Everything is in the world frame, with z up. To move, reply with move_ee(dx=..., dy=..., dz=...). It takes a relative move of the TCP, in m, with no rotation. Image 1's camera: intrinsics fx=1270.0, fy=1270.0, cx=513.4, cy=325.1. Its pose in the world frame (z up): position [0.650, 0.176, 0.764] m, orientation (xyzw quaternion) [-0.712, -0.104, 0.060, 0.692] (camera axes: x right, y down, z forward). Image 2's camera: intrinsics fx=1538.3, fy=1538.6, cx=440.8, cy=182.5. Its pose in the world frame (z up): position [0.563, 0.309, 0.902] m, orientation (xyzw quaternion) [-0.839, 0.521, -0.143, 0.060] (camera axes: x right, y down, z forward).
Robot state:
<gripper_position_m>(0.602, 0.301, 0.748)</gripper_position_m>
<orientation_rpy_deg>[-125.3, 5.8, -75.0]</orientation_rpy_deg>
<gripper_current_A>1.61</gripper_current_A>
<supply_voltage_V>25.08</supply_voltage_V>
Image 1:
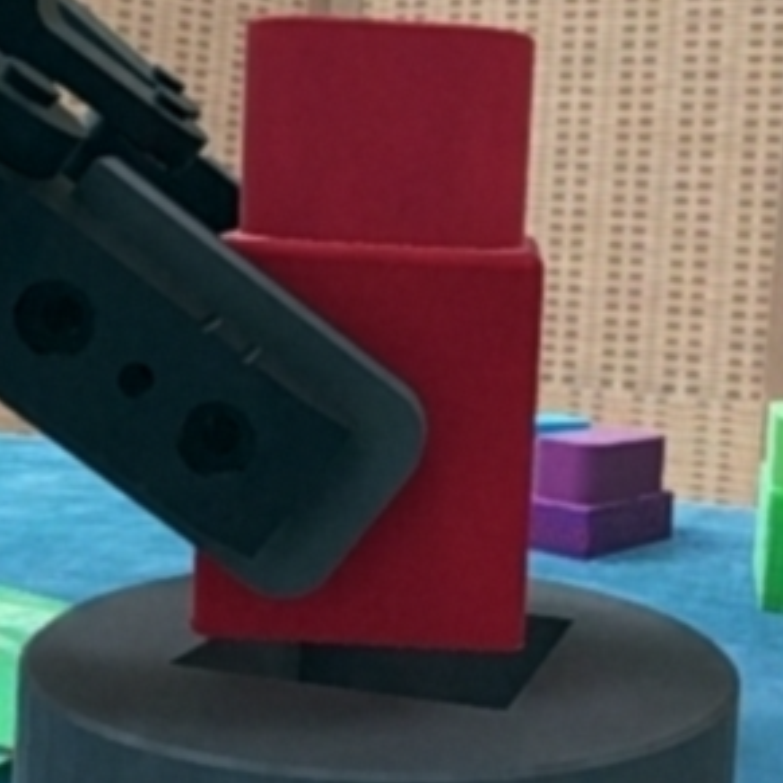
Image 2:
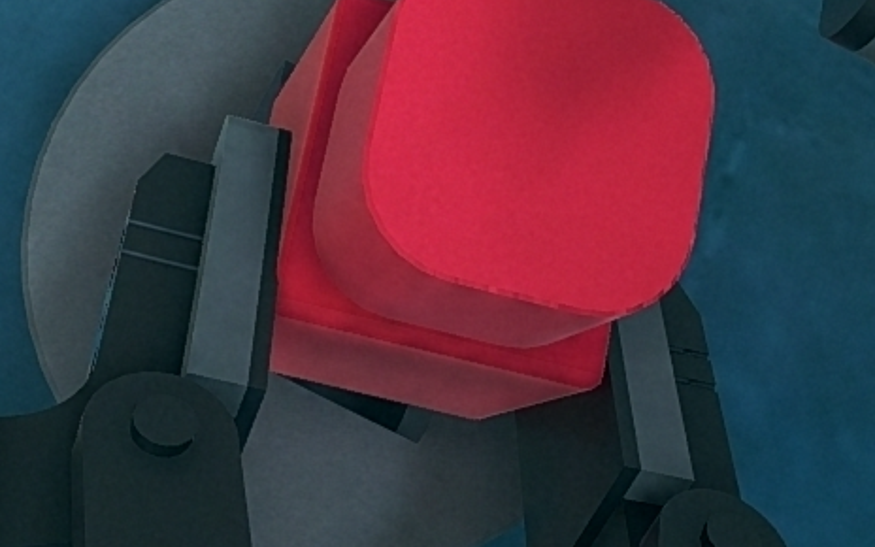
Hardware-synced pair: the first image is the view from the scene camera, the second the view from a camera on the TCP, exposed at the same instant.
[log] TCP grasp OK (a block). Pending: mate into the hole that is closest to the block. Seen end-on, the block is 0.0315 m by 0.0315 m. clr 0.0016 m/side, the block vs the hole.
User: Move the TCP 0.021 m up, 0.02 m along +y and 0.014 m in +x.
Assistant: move_ee(dx=0.014, dy=0.020, dz=0.021)
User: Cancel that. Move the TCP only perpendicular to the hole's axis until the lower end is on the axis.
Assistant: move_ee(dx=0.001, dy=0.003, dz=0.000)
